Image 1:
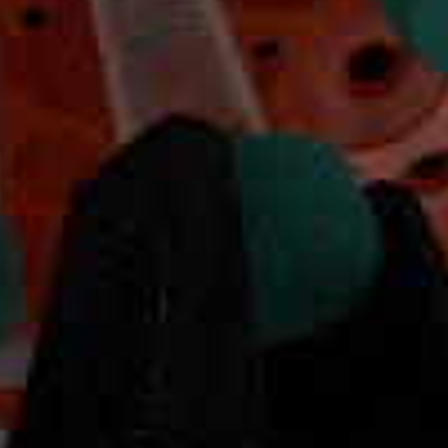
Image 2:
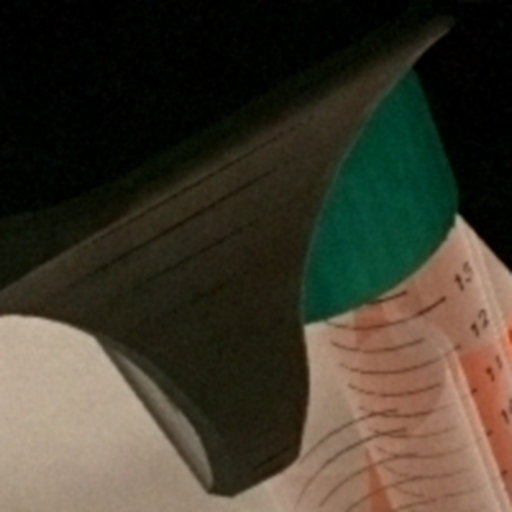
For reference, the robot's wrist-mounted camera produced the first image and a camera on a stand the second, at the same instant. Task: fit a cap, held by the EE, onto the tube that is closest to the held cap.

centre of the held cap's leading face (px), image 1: (259, 210)
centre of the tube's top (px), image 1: (198, 158)
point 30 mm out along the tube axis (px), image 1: (255, 350)
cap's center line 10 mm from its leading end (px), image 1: (290, 272)
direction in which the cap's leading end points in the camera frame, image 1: [-0.30, -0.52, 0.80]
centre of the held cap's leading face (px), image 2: (310, 236)
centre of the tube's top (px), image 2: (344, 390)
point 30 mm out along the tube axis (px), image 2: (214, 83)
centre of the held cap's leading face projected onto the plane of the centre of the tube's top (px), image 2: (354, 345)
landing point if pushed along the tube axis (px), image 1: (237, 144)

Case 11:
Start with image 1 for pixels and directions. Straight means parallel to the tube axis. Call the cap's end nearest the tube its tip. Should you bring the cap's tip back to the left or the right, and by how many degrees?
The right, 5°

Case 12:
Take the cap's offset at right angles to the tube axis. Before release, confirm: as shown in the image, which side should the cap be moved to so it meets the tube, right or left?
Left

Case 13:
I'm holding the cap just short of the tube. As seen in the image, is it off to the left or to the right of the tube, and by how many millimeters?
To the right, 5 mm

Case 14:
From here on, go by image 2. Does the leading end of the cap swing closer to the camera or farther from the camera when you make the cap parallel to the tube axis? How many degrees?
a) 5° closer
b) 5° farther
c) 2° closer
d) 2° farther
b

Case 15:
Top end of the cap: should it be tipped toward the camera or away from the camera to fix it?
toward
